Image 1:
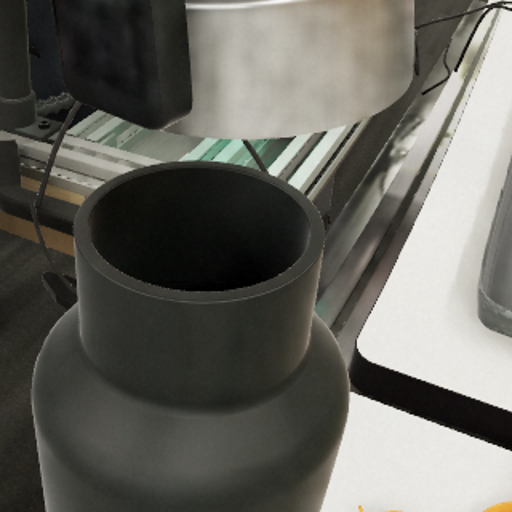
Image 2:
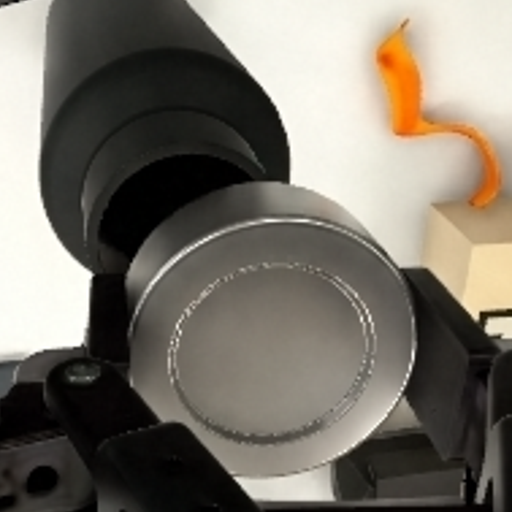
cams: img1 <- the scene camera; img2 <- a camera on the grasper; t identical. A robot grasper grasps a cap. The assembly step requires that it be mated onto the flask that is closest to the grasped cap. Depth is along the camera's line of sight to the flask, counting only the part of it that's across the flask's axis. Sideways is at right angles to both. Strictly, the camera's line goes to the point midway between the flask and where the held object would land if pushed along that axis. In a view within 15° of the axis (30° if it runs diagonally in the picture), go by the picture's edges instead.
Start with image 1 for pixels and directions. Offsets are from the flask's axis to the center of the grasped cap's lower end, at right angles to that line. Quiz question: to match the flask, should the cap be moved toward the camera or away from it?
Toward it
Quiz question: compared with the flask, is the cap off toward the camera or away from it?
Away from it
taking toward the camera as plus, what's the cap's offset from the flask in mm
-5.8 mm
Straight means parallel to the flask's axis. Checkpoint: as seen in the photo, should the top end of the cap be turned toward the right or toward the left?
right
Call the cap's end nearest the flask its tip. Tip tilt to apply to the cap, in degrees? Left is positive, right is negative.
+5°
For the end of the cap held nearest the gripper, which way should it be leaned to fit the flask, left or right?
right
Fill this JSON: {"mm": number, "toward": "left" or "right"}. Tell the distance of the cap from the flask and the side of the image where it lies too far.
{"mm": 9.3, "toward": "right"}
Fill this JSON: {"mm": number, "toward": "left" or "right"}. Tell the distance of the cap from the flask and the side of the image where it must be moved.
{"mm": 9.3, "toward": "left"}
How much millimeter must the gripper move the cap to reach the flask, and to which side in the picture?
9.3 mm to the left
